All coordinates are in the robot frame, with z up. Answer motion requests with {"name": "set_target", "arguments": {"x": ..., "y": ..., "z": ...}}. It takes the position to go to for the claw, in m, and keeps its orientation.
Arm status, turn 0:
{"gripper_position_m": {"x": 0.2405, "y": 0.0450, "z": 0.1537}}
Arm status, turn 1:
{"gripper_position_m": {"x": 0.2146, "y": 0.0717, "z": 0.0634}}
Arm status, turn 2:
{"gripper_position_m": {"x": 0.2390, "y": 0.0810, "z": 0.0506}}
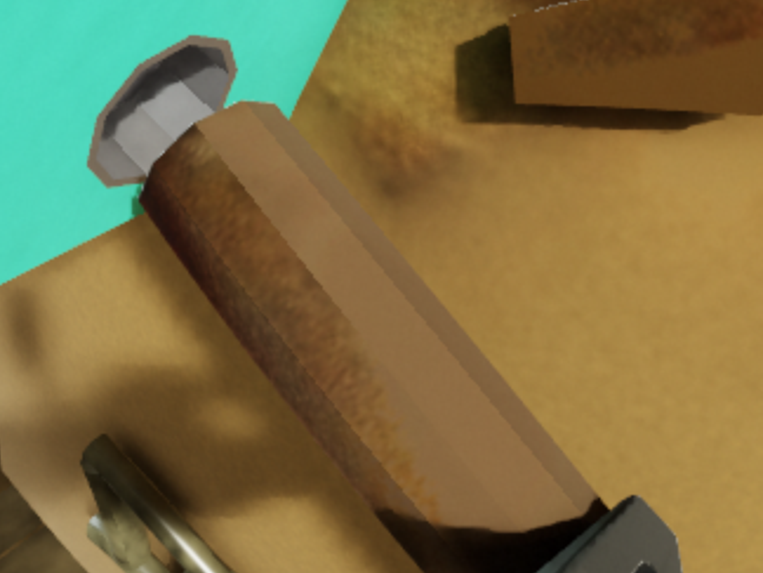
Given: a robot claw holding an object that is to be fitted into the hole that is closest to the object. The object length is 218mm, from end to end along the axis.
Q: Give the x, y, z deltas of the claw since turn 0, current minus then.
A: {"x": -0.0015, "y": 0.0360, "z": -0.1031}
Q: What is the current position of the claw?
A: {"x": 0.2390, "y": 0.0810, "z": 0.0506}
